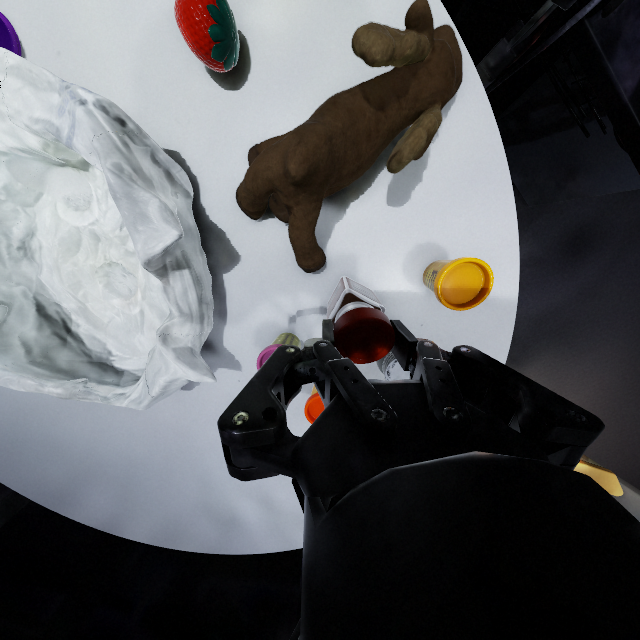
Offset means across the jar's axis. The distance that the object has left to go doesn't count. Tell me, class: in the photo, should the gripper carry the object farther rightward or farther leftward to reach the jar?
It should carry it farther leftward.

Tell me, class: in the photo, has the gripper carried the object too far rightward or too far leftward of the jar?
It has carried it too far rightward.

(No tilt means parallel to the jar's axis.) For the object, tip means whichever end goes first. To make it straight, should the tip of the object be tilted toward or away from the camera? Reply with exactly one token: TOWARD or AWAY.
AWAY

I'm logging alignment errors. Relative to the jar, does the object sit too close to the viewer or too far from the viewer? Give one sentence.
It sits too close to the viewer.

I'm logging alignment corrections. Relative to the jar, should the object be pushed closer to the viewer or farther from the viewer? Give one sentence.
It should be pushed farther from the viewer.
